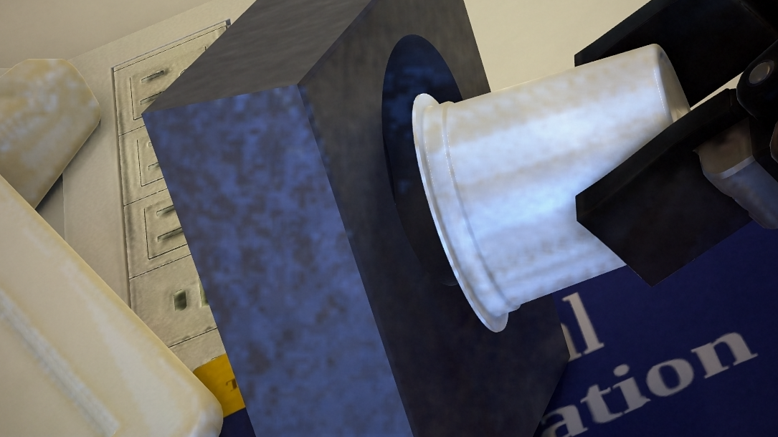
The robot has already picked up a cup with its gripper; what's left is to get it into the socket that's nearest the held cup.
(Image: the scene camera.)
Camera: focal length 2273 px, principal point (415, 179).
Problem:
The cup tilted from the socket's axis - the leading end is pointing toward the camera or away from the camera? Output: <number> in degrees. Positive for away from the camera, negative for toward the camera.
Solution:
-8.4
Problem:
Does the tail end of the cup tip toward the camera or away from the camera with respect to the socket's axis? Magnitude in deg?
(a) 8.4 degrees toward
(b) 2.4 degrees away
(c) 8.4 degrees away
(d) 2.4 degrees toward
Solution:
c
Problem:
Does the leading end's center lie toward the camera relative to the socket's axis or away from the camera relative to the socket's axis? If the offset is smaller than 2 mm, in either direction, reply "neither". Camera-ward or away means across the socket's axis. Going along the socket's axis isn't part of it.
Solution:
toward
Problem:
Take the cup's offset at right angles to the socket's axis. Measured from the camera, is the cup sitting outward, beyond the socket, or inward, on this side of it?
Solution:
Inward
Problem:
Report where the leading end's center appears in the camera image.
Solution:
(459, 212)
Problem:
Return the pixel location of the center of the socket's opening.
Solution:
(433, 159)
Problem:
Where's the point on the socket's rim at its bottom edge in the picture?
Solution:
(454, 285)
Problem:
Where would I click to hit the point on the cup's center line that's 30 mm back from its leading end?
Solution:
(606, 165)
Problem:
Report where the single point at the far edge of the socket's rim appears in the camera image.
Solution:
(477, 153)
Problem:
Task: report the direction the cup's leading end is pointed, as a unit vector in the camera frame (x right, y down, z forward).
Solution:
[-0.92, 0.31, 0.23]
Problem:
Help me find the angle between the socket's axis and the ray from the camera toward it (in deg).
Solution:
68.9 degrees
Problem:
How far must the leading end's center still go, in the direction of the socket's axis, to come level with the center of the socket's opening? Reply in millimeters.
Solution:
5 mm
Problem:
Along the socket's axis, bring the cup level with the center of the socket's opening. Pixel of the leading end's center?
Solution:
(435, 216)
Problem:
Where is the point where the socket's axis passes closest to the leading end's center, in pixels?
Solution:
(458, 155)
